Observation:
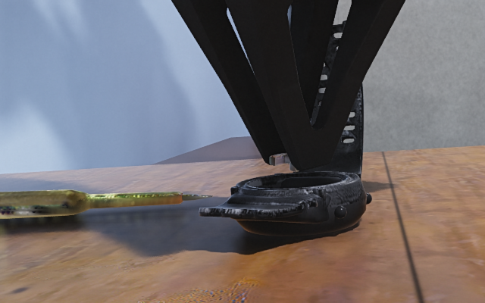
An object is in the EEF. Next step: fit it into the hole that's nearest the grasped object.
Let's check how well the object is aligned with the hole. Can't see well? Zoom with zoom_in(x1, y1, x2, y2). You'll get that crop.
zoom_in(210, 90, 400, 280)
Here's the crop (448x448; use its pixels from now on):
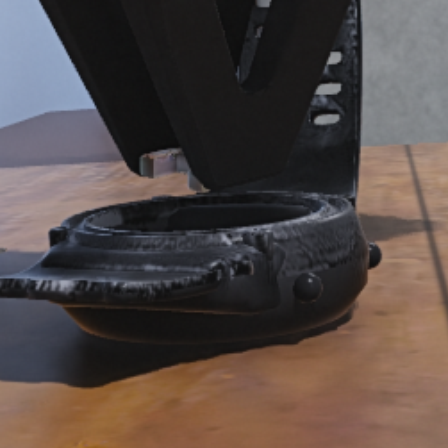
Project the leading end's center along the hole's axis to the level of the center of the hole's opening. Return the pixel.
[199, 211]
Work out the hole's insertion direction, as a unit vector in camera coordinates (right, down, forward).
[0.08, 0.99, 0.09]
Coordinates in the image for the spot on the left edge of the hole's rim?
[89, 220]
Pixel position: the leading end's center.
[197, 177]
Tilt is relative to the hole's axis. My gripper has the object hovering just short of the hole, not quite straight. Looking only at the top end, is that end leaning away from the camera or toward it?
Toward the camera.
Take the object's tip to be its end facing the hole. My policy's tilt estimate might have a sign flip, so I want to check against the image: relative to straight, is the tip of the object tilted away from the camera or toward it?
The tip is tilted away from the camera.
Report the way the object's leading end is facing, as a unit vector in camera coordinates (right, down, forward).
[0.01, 0.97, 0.24]
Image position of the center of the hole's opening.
[205, 212]
